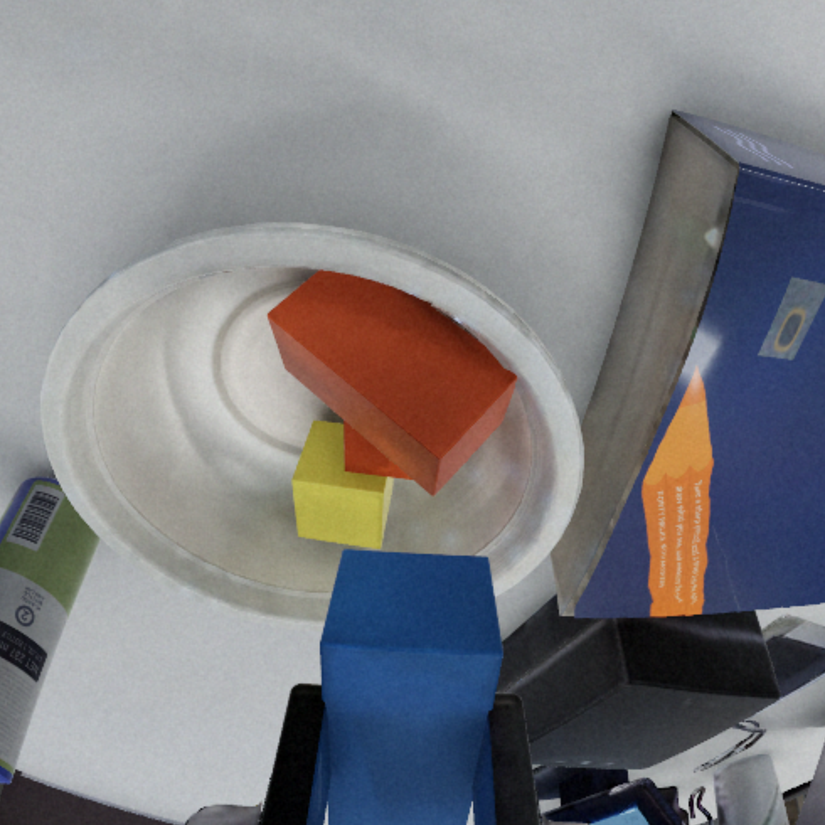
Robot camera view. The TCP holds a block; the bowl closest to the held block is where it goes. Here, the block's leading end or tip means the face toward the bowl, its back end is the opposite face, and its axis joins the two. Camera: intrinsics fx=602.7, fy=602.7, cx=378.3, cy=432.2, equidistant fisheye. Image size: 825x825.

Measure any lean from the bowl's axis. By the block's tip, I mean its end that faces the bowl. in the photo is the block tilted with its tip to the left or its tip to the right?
right

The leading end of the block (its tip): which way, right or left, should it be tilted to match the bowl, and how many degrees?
Left, 3°

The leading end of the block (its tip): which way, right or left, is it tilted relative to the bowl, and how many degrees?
Right, 3°

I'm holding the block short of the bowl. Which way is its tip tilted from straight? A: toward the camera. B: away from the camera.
B

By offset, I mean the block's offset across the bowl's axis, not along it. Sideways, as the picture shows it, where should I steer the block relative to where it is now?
Further left

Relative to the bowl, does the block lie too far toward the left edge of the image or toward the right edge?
It lies too far toward the right edge.
